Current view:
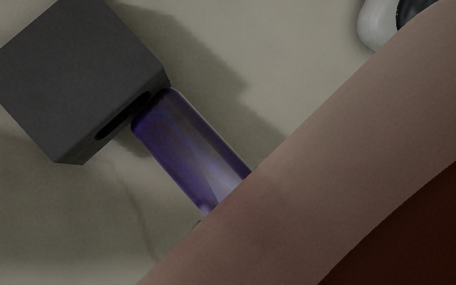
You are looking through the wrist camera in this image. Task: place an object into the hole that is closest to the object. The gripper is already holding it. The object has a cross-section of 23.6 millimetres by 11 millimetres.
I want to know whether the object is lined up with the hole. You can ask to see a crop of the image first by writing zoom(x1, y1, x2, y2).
zoom(0, 20, 240, 260)
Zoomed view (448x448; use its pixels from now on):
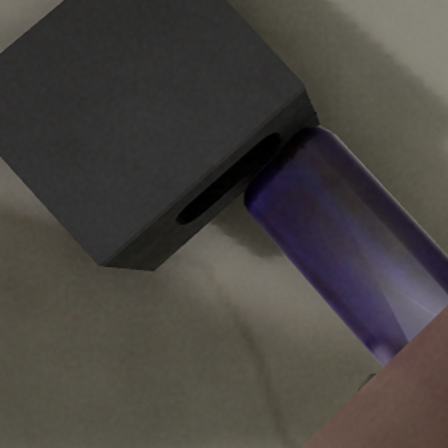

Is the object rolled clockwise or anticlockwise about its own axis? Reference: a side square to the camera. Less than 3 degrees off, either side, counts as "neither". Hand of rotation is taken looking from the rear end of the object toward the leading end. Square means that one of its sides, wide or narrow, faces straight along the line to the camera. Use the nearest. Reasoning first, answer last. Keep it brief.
Across its leading end, its midline runs from (245, 192) to (311, 122)
Square to the camera, that would run from (240, 190) to (315, 125)
So it's rolled about 13° anticlockwise
Answer: Anticlockwise

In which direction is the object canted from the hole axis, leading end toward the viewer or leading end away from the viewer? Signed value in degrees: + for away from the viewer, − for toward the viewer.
11

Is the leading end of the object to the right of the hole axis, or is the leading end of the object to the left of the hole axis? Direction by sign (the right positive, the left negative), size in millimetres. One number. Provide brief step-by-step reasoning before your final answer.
Leading end at (278, 157), hole at (230, 179)
Gap along the axis ≈ 0.8 mm
Pushed straight in, it lands at (275, 155)
Its miss has a component of 49.7 px to the right
Scale that way ≈ 5.08 px/mm
Offset = 49.7 / 5.08 = 9.8 mm
Answer: 9.8

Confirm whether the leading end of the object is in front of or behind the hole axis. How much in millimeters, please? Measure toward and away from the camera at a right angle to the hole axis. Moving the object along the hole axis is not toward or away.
Behind, 10.1 mm

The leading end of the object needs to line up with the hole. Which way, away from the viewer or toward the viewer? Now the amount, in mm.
Toward, 10.1 mm

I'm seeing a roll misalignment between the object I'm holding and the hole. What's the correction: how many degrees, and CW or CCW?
14° CW

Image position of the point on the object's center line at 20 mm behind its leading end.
(340, 227)

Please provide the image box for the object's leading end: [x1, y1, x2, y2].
[240, 121, 315, 192]

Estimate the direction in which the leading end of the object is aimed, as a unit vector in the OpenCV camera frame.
[-0.66, -0.71, 0.22]
